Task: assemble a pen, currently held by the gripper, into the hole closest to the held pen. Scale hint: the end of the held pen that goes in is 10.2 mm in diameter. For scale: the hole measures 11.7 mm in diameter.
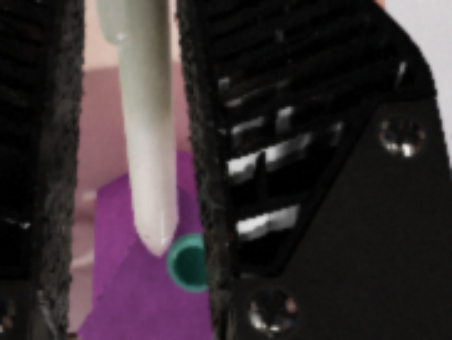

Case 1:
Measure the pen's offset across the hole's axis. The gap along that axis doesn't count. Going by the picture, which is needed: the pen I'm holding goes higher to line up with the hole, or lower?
lower

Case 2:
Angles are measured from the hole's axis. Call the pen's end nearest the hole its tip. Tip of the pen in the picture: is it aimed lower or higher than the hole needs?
lower

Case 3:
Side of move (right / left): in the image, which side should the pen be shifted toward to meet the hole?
Right

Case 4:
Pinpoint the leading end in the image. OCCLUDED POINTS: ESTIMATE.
[158, 254]

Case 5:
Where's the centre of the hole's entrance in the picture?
[195, 262]

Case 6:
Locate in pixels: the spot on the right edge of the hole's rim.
[218, 262]

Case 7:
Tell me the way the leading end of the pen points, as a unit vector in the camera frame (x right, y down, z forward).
[0.10, 0.68, 0.73]

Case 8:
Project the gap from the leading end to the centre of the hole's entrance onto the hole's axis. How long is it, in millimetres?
Can't tell exactly from nearly end-on: about 0 to 15 mm. A side view would help.

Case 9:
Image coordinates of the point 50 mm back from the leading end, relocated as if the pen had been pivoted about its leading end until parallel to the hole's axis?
[152, 235]

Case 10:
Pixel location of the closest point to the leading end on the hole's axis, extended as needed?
[195, 261]

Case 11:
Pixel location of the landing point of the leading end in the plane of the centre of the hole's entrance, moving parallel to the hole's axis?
[158, 255]
